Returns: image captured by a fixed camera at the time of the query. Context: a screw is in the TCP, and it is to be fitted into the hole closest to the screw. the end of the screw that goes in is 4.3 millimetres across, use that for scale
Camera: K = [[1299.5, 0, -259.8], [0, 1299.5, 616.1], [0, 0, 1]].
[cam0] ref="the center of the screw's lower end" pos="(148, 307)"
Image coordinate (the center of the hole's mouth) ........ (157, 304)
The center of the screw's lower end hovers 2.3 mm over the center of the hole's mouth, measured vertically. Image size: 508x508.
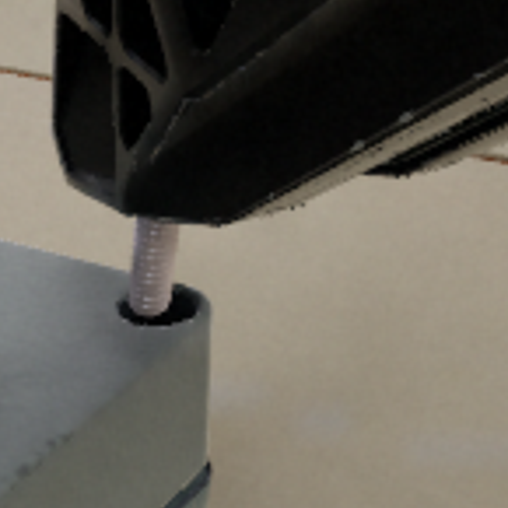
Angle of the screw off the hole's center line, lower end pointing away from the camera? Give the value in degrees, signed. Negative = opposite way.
3.7
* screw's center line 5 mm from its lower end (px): (153, 263)

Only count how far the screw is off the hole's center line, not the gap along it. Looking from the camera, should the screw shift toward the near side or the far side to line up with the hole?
Far side

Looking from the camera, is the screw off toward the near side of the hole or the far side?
Near side

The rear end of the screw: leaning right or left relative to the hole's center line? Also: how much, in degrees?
right, 2.9°

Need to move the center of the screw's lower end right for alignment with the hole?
yes
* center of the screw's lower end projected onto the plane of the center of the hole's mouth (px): (147, 326)
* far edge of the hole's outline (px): (158, 285)
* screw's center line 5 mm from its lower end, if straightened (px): (150, 262)
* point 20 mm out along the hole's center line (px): (168, 115)
